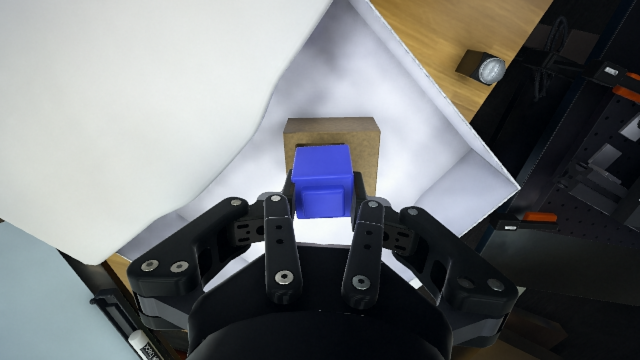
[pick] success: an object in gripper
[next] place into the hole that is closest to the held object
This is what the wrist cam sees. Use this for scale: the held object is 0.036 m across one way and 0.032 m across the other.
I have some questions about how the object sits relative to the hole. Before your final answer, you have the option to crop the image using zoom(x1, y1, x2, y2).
zoom(250, 90, 380, 220)
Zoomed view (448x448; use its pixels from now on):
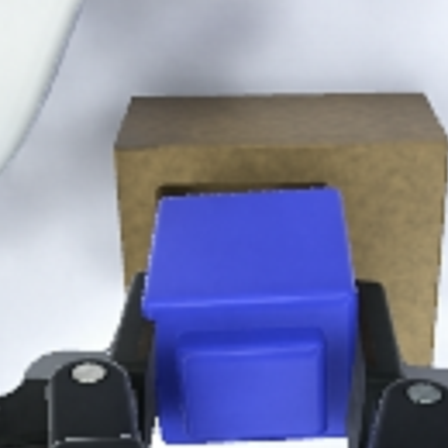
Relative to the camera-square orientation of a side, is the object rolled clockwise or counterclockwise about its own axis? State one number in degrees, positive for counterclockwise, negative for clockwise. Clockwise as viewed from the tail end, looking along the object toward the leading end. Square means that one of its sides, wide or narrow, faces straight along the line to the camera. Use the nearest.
3
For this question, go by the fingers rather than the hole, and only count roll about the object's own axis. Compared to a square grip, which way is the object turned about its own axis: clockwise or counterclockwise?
Counterclockwise
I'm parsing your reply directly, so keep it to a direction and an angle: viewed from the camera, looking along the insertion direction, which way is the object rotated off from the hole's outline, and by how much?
counterclockwise 3°
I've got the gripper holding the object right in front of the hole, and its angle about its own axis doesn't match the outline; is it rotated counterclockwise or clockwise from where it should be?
It's rotated 3° counterclockwise from where it should be.
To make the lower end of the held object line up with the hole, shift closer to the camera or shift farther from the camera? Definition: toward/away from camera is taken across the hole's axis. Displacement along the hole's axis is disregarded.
Farther
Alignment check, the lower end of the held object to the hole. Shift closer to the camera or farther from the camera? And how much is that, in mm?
4.5 mm farther
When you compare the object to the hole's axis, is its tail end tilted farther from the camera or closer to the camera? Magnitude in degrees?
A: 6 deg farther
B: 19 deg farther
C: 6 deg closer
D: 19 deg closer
A
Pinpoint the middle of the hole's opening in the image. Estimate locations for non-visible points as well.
(243, 253)
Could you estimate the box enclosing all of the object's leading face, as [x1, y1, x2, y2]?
[158, 184, 342, 326]
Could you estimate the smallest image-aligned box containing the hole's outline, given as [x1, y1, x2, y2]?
[155, 181, 330, 321]
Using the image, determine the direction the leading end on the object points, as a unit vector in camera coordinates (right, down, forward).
[0.01, -0.56, 0.83]
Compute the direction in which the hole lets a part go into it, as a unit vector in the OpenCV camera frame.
[0.01, -0.47, 0.88]
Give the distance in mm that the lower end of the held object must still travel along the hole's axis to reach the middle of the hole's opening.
11.9 mm
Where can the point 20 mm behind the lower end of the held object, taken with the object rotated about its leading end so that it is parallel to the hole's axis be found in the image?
(254, 304)
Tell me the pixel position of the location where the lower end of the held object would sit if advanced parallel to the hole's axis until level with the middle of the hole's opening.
(253, 235)
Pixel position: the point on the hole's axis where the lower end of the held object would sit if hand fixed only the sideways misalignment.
(243, 278)
